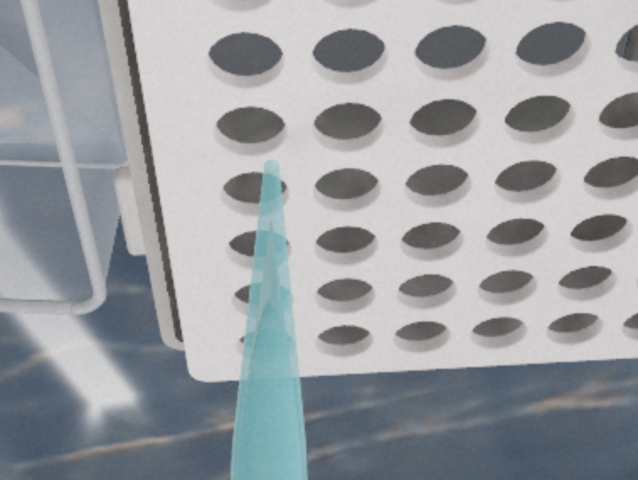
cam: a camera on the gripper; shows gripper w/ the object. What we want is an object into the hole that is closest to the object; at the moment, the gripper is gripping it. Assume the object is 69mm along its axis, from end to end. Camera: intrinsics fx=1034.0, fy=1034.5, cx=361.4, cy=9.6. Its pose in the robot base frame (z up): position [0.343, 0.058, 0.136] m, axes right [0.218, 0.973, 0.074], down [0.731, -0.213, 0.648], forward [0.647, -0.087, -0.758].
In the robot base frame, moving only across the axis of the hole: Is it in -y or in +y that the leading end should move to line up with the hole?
-y
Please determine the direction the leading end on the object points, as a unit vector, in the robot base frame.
[0.01, 0.01, -1.00]
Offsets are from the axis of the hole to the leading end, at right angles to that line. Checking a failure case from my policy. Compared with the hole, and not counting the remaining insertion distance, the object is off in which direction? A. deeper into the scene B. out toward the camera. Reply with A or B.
A
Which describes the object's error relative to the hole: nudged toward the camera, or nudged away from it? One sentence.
It's nudged away from the camera.
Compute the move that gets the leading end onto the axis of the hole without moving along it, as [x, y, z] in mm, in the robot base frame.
[-2.6, -1.6, 0.0]
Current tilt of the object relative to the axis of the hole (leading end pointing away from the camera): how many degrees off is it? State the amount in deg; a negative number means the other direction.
0
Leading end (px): (271, 164)
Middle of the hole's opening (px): (250, 132)
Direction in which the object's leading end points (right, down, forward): [-0.06, -0.64, 0.76]
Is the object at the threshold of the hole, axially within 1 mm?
No
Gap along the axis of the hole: 2.7 mm
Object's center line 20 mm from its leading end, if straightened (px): (273, 328)
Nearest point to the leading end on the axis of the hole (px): (250, 151)
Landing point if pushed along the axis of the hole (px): (271, 145)
